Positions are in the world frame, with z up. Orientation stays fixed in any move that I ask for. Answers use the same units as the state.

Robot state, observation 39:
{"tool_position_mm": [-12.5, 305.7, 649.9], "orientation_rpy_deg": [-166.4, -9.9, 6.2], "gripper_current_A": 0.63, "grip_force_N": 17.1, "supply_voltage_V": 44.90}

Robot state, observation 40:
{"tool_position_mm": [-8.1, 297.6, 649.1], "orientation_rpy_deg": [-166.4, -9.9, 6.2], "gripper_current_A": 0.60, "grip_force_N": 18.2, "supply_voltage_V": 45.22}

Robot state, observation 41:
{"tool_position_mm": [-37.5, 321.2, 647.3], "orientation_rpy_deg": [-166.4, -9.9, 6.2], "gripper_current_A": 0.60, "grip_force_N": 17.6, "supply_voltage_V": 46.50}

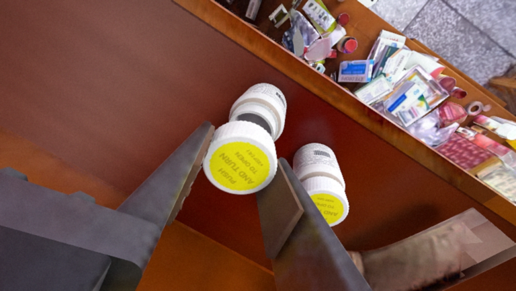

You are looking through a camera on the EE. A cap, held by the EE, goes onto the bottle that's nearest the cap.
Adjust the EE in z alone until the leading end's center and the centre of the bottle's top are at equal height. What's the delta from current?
[0.0, 0.0, -21.2]
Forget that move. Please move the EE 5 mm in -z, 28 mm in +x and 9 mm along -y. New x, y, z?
[-9.5, 312.2, 642.3]
